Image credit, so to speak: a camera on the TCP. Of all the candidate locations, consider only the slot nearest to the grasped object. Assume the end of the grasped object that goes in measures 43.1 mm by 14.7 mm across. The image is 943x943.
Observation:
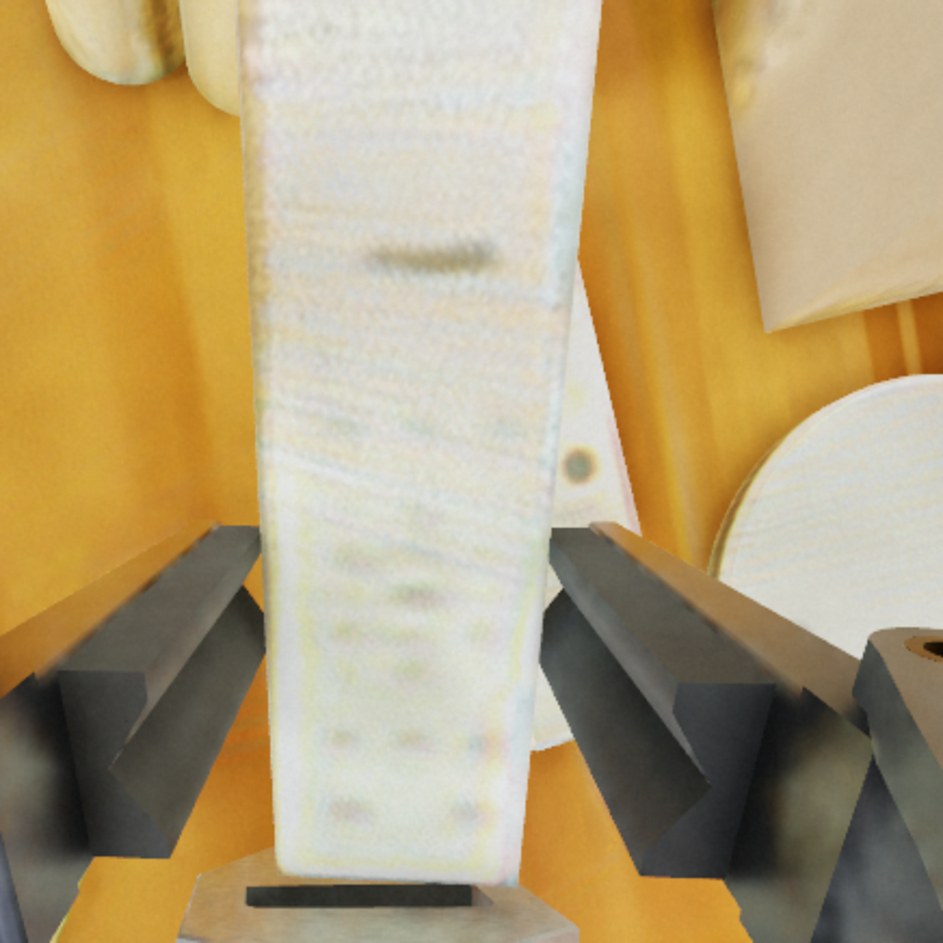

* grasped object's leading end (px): [395, 867]
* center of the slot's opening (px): [367, 896]
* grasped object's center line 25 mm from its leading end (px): [398, 740]
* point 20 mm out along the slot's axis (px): [369, 786]
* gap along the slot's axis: 5.4 mm
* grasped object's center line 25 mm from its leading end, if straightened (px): [397, 730]
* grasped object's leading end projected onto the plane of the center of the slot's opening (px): [394, 897]
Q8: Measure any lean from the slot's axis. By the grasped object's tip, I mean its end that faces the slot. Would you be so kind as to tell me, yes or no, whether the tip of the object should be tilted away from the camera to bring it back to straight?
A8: No
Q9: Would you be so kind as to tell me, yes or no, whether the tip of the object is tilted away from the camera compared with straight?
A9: Yes
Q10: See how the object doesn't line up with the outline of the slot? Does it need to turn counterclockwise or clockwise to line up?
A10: counterclockwise
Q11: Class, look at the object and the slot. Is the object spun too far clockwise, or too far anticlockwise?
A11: clockwise
